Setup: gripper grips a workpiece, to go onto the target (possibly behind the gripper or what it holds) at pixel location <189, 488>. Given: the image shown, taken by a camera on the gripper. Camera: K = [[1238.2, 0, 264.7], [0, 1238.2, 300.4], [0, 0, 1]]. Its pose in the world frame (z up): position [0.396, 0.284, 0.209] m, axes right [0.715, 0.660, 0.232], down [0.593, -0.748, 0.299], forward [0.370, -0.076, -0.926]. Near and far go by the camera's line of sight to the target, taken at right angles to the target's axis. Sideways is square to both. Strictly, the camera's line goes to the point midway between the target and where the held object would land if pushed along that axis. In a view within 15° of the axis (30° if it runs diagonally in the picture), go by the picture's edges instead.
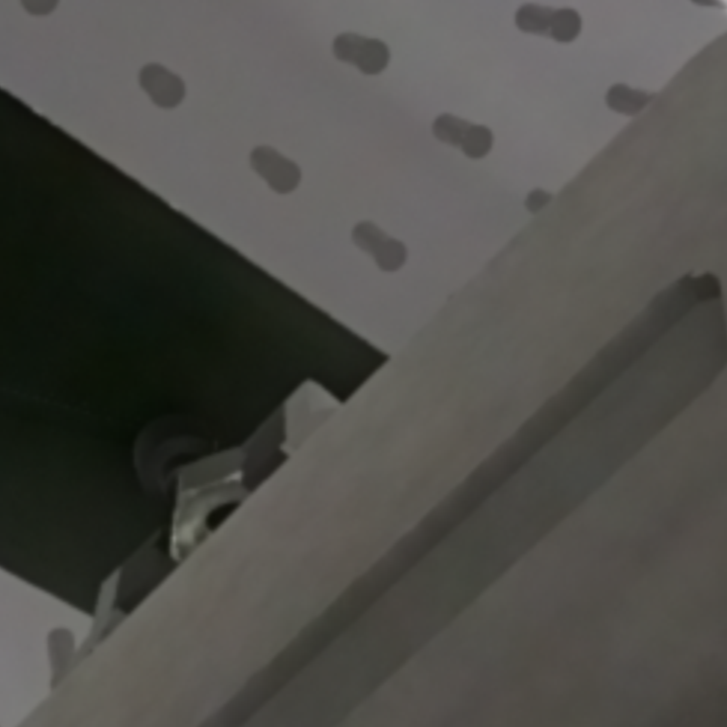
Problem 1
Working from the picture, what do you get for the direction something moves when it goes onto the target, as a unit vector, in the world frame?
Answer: [0.00, 0.00, -1.00]
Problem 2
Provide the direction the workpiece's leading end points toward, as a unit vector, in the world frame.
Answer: [0.15, 0.14, -0.98]
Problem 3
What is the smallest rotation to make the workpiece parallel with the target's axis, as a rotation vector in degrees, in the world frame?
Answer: [-8, 9, 0]
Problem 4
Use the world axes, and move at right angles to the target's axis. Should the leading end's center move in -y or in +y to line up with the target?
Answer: -y
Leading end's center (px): (235, 504)
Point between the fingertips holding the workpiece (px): (243, 505)
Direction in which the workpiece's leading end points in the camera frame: [-0.03, -0.31, 0.95]
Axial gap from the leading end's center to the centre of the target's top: 10 mm
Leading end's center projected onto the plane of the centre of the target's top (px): (223, 477)
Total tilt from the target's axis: 12°
